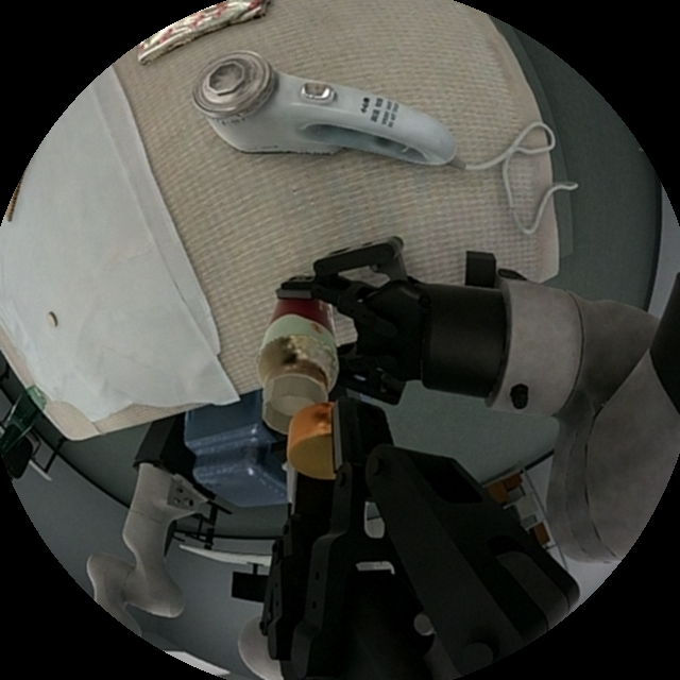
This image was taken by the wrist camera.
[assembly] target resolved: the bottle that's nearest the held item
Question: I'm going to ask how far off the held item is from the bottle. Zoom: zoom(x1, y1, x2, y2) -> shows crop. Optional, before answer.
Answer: zoom(180, 340, 390, 550)
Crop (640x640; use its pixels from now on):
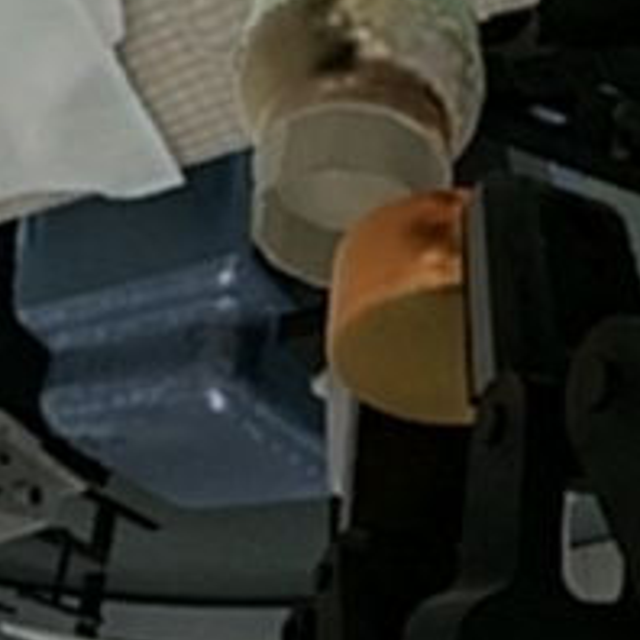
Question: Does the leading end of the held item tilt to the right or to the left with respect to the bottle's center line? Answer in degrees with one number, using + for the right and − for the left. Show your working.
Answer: Leading end at [454, 275]
10 mm back along its center line: [456, 321]
If it were straight, that would be at [457, 324]
The difference has a component of 1.2 px to the left
At about 6.25 px/mm, that's 1.2 / 6.25 = 0.2 mm
Its tail end leans asin(0.2 / 10) = 1° that way, so its leading end points to the right
Answer: 1
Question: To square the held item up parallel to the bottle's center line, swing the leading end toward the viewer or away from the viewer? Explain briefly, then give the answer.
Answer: Leading end at [454, 275]
10 mm back along its center line: [456, 321]
If it were straight, that would be at [457, 324]
The difference has a component of 3.0 px toward the viewer
At about 3.33 px/mm, that's 3.0 / 3.33 = 0.9 mm
Its tail end leans asin(0.9 / 10) = 5° that way, so its leading end points away from the viewer
Answer: Toward
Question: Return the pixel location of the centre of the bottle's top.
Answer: [347, 233]
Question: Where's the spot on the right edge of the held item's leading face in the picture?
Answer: [572, 276]
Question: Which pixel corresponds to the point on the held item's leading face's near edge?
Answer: [462, 187]
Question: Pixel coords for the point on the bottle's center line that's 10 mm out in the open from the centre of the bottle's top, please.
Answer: [344, 279]
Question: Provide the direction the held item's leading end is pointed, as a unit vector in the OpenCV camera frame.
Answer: [-0.06, -0.46, 0.89]
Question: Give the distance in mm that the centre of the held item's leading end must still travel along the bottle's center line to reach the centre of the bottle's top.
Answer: 7.6 mm
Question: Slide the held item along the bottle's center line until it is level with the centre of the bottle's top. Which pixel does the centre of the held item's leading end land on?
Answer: [452, 241]
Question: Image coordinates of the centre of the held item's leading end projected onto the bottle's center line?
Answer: [345, 267]
